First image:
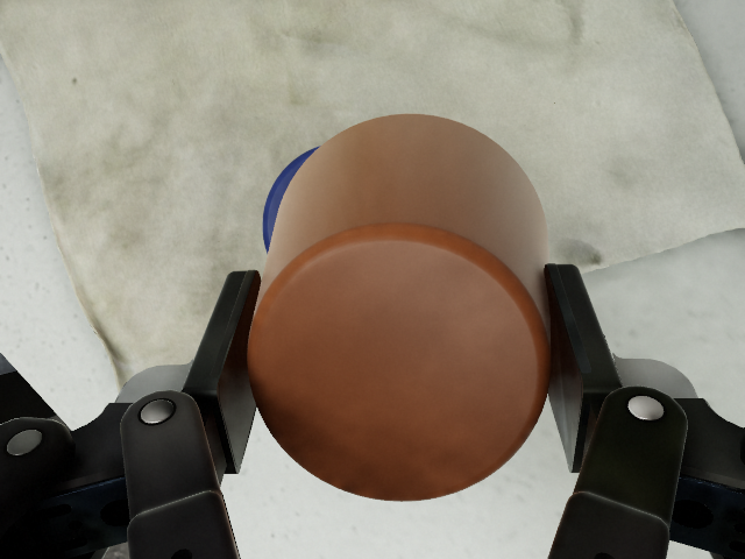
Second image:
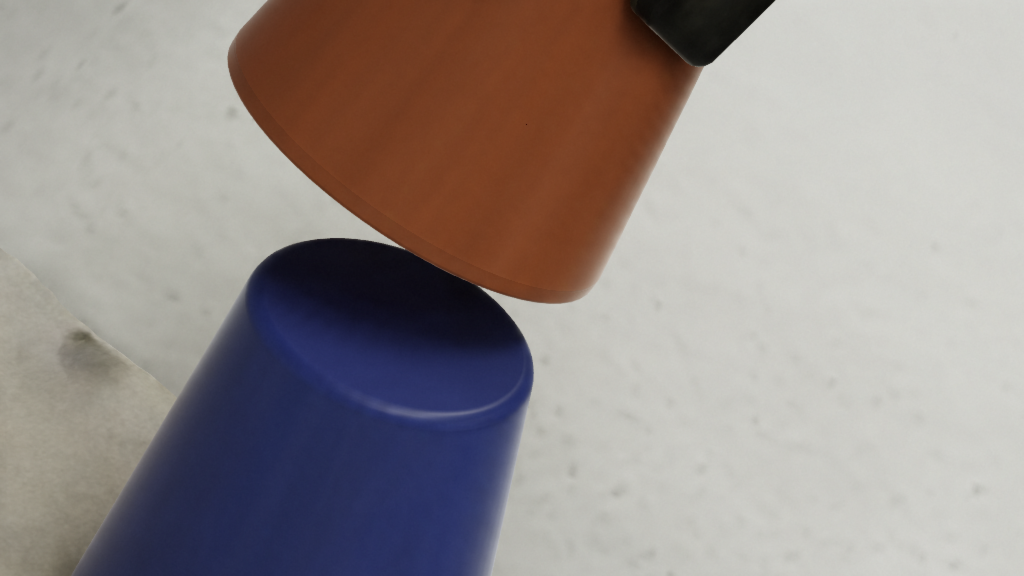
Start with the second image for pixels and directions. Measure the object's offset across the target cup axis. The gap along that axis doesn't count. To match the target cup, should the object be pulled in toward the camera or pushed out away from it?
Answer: Pulled in
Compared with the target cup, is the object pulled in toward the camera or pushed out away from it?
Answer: Pushed out
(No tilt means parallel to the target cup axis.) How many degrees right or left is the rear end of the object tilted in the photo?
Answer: 12.6° right.
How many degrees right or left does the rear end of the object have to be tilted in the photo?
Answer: 12.6° left.
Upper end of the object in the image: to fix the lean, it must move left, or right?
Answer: left
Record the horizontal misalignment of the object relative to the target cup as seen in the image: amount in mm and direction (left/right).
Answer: 7.2 mm left
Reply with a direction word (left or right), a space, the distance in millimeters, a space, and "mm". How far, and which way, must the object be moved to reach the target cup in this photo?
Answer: right 7.2 mm
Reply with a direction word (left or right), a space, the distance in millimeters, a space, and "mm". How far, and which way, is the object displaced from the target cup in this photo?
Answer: left 7.2 mm
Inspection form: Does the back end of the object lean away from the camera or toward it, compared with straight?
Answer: The back end leans 11.1° away from the camera.
